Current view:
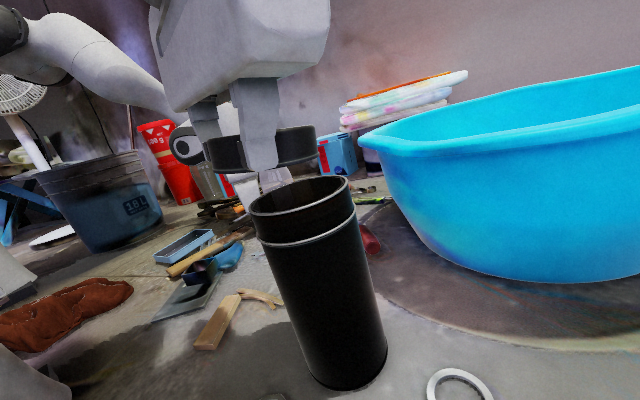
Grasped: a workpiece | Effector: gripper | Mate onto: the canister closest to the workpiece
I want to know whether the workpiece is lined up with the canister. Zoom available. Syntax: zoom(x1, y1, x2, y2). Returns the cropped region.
zoom(160, 40, 410, 290)
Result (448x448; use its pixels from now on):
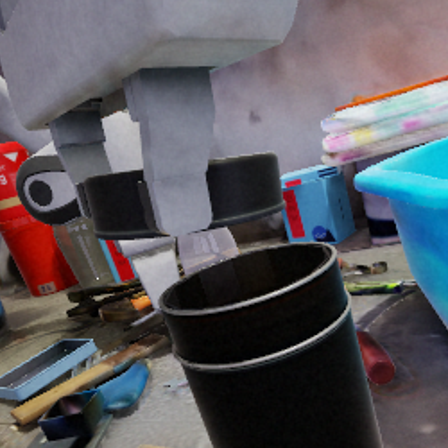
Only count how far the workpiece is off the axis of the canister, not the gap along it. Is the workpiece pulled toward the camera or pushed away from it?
pushed
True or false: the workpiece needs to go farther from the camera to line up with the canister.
False
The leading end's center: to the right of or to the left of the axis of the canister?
left
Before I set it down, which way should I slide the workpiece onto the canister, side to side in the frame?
Right
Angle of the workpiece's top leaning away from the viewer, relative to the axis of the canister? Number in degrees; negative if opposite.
0
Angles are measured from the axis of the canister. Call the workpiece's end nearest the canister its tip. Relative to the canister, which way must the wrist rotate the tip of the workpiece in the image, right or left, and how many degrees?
Right, 8 degrees
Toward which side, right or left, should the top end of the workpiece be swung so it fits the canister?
left
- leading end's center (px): (193, 219)
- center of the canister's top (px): (247, 271)
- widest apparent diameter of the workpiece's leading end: 194 px
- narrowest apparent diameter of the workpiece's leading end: 23 px
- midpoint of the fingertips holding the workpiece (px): (137, 226)
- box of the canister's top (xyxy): [158, 240, 336, 312]
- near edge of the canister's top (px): (259, 298)
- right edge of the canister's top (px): (333, 244)
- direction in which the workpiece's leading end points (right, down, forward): [0.13, 0.95, 0.29]
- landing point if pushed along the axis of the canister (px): (211, 274)
